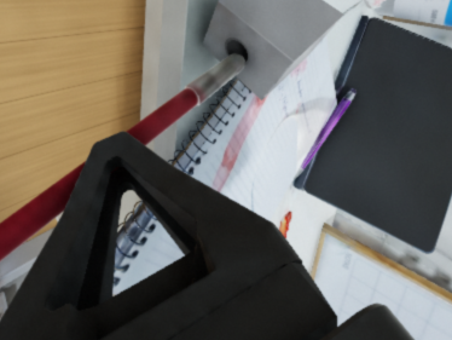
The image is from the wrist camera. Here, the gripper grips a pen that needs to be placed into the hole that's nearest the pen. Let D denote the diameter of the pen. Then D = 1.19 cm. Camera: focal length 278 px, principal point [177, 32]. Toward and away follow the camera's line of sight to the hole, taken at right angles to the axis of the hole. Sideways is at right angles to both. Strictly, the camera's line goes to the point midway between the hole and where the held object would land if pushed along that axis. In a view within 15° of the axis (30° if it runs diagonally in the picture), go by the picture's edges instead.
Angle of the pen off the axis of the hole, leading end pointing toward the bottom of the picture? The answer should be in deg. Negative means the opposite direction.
0
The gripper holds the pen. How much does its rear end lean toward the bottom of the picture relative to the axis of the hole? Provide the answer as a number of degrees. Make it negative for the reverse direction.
0
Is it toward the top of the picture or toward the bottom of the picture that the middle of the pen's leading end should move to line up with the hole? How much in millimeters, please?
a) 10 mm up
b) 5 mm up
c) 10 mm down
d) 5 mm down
b
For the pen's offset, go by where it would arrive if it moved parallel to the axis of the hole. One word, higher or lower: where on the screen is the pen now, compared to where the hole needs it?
lower
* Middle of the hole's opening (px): [236, 51]
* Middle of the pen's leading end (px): [241, 58]
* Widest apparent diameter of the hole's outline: 27 px
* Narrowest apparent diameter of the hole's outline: 17 px
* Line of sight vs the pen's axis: 51°
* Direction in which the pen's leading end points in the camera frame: [0.74, -0.42, 0.53]
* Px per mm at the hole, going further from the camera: 1.1
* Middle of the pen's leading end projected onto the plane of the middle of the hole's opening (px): [241, 57]
